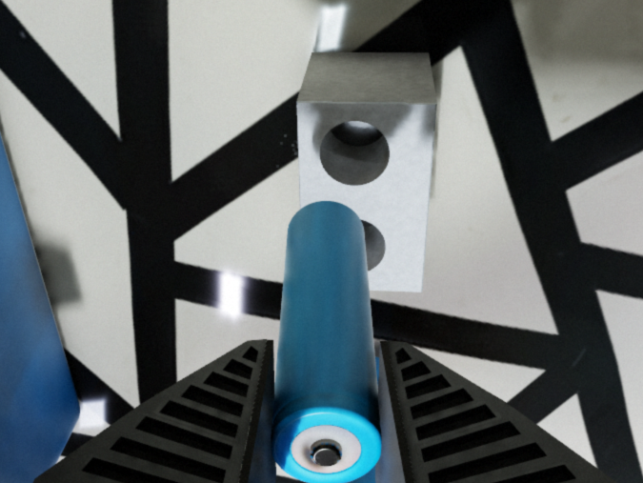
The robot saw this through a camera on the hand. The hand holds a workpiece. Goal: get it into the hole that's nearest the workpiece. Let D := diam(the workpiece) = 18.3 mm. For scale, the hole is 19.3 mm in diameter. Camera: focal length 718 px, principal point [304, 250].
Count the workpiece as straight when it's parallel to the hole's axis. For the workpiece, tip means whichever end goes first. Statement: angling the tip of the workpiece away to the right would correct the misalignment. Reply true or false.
true
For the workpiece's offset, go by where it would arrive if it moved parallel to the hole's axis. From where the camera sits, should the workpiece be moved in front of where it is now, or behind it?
in front
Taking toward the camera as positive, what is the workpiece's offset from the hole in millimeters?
-5.4 mm
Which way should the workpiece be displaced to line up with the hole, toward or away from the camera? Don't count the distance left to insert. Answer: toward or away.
toward
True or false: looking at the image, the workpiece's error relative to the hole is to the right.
False
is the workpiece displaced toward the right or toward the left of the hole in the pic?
toward the left
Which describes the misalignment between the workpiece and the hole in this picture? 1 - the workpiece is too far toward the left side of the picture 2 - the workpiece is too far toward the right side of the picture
1
